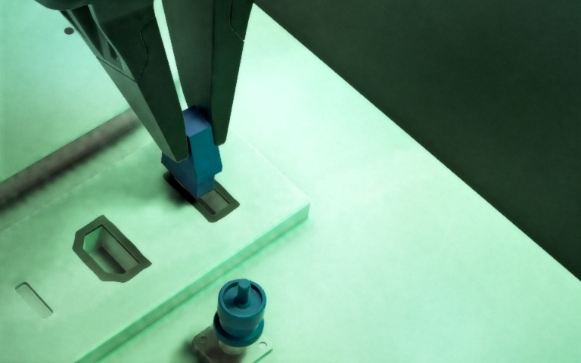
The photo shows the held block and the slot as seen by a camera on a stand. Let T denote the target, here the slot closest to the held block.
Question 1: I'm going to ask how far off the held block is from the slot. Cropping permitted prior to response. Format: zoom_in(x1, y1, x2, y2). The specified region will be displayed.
zoom_in(110, 80, 250, 220)
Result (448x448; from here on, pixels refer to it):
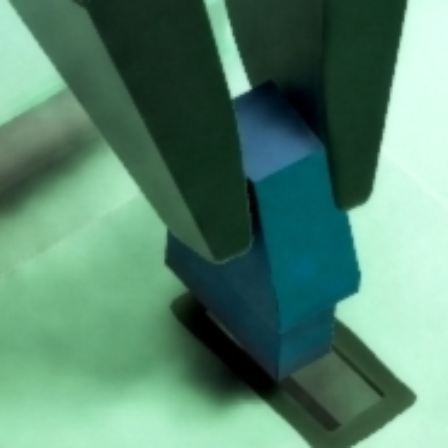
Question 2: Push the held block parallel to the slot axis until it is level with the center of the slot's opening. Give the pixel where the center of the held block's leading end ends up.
(246, 327)
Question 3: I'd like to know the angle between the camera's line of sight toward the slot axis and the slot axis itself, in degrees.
38
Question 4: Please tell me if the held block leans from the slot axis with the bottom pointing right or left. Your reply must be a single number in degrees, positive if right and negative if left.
0
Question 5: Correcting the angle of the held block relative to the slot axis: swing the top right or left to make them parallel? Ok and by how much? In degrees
0°
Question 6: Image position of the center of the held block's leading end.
(247, 308)
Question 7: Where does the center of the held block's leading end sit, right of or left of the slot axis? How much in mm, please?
5 mm left
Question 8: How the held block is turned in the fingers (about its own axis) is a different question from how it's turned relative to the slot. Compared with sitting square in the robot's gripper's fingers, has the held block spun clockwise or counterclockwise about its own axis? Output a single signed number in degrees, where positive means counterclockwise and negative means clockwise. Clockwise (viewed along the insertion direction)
6
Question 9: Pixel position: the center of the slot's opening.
(293, 352)
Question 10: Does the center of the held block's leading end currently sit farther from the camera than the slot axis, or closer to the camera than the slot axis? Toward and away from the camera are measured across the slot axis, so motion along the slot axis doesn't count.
farther
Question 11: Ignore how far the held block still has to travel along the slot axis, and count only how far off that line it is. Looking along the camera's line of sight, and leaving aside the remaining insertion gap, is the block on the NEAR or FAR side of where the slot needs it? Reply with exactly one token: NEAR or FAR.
FAR
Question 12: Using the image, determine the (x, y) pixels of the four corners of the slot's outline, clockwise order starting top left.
(200, 309), (258, 272), (388, 396), (329, 434)
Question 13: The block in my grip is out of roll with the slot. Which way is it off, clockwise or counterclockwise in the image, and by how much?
Clockwise, by 3°.
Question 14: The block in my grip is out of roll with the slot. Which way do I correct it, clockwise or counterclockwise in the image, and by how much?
Counterclockwise, by 3°.
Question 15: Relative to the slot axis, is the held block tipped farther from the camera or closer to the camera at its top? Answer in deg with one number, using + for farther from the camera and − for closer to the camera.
1
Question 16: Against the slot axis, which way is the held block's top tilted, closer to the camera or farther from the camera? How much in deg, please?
1° farther
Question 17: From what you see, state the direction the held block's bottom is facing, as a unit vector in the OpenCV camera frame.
[-0.11, 0.64, 0.76]
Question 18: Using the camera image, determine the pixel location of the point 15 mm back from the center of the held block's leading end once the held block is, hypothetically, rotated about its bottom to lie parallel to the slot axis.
(254, 209)
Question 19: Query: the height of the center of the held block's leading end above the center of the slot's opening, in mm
3
